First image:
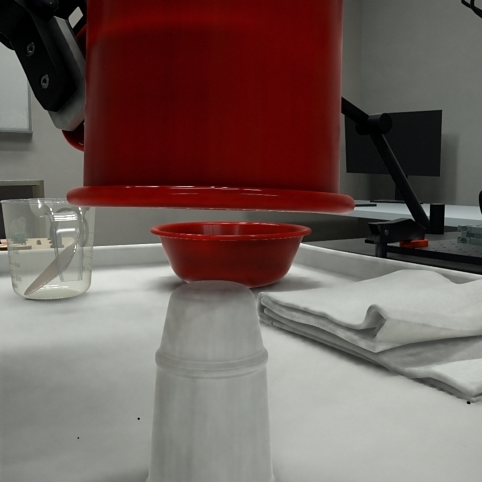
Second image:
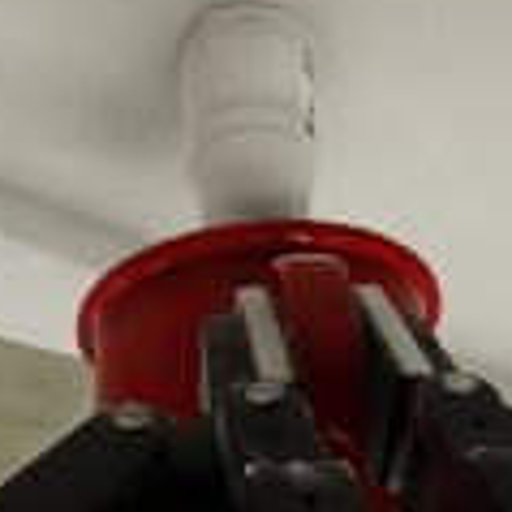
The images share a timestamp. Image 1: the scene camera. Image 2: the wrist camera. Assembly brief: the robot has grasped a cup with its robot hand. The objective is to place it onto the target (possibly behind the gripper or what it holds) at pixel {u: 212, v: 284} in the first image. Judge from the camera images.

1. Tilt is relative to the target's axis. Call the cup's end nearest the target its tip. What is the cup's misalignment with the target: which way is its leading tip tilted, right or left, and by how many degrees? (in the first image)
Left, 1.6 degrees
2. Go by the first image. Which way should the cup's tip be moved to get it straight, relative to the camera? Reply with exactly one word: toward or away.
away
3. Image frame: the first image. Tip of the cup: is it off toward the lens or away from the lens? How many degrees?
Toward the lens, 3.2°
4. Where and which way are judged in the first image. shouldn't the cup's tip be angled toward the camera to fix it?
no
